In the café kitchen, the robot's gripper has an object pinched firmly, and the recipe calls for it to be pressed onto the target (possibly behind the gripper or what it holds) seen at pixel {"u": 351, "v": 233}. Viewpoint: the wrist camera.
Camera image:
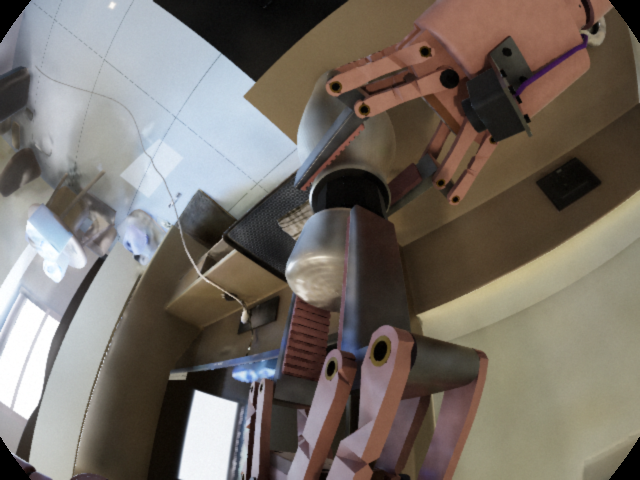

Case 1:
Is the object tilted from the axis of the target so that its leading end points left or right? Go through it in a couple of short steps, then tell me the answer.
Leading end at (344, 241)
30 mm back along its center line: (335, 290)
If it were straight, that would be at (345, 291)
The difference has a component of 10.3 px left
At about 2.3 px/mm, that's 10.3 / 2.3 = 4.5 mm
Its rear end leans asin(4.5 / 30) = 9° that way, so its leading end points right
Answer: right
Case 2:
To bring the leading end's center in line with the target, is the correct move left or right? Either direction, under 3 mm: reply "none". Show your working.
Leading end at (344, 241), target at (351, 233)
Gap along the axis ≈ 6.0 mm
Pushed straight on, it lands at (344, 233)
Its miss has a component of 7.1 px left
Scale that way ≈ 1.89 px/mm
Offset = 7.1 / 1.89 = 3.8 mm
Answer: right
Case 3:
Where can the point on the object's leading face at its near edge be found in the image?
(343, 206)
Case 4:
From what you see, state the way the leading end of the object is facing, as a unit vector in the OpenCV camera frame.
[0.20, -0.70, 0.68]
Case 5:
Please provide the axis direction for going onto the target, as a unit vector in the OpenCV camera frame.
[0.06, -0.71, 0.70]
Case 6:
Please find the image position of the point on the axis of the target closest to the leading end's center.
(352, 242)
